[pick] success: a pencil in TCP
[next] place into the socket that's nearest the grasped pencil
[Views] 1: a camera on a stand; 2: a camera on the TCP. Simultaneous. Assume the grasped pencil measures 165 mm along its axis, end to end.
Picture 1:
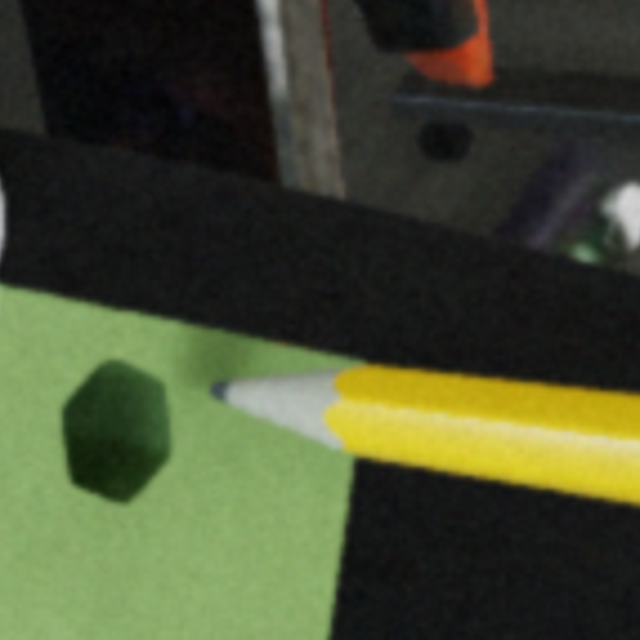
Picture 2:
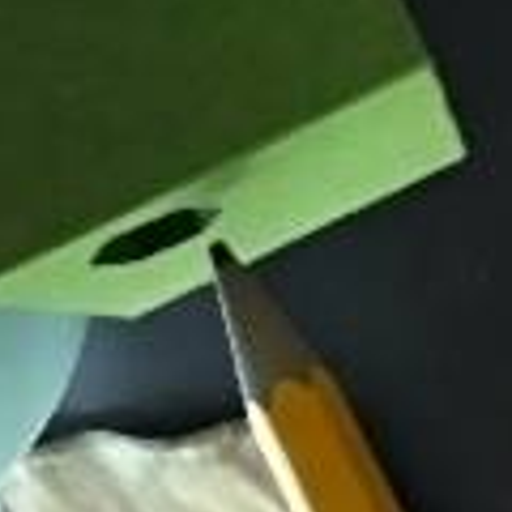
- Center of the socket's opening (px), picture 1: [117, 431]
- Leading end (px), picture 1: [213, 389]
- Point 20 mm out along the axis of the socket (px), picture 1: [296, 464]
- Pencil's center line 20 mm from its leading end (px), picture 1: [423, 419]
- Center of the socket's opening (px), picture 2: [157, 236]
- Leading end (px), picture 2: [214, 243]
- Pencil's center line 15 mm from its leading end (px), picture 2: [290, 397]
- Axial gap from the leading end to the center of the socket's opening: 4.3 mm
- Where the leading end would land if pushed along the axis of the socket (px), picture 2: [197, 200]
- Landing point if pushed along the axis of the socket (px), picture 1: [178, 384]

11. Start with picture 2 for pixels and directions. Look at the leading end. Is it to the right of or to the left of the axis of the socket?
Right

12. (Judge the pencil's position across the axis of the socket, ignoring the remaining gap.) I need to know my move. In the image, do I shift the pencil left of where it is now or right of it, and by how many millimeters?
Left of it, 4.7 mm

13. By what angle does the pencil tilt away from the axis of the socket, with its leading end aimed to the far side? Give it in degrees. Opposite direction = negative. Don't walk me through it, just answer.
1

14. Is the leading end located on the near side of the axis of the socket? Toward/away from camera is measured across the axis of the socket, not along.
Yes

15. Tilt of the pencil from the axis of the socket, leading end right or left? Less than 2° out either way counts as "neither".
Left

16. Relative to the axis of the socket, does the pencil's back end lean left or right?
Right

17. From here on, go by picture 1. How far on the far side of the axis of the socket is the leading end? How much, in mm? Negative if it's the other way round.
6.4

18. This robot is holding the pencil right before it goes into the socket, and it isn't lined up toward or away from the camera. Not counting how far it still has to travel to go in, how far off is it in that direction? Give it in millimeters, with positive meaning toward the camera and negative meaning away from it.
-6.4 mm

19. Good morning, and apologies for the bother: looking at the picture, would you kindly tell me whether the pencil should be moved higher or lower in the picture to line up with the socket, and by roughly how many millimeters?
Lower, by 5.3 mm
